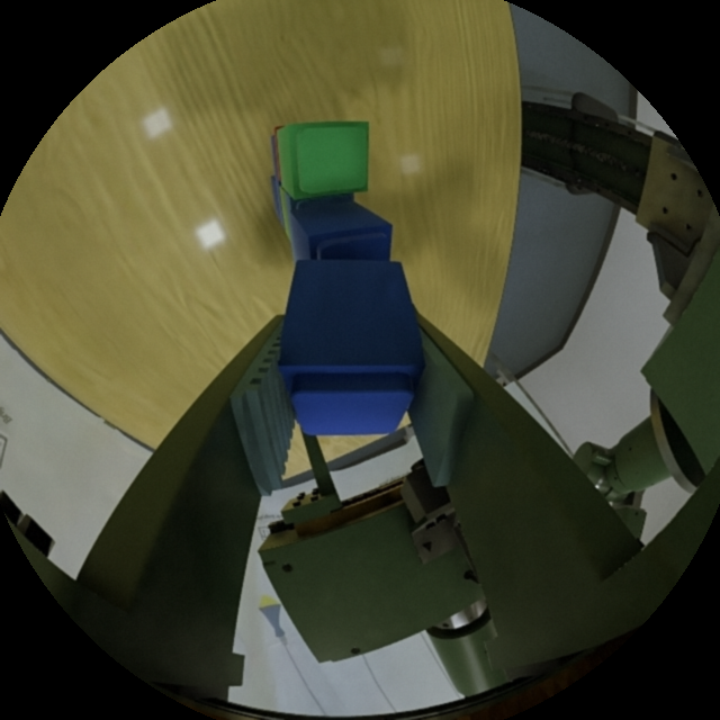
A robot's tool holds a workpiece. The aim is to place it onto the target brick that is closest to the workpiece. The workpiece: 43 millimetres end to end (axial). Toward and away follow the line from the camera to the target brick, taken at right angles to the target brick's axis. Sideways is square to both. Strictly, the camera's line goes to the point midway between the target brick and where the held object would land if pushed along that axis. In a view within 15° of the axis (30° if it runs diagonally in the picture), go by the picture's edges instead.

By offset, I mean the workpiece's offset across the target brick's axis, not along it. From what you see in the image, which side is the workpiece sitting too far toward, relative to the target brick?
The left
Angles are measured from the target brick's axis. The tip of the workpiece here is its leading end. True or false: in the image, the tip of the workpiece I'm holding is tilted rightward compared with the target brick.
True
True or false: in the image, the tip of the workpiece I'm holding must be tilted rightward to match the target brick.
False
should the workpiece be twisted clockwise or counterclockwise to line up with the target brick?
counterclockwise
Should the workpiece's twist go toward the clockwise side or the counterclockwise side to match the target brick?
counterclockwise
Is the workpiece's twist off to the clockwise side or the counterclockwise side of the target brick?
clockwise
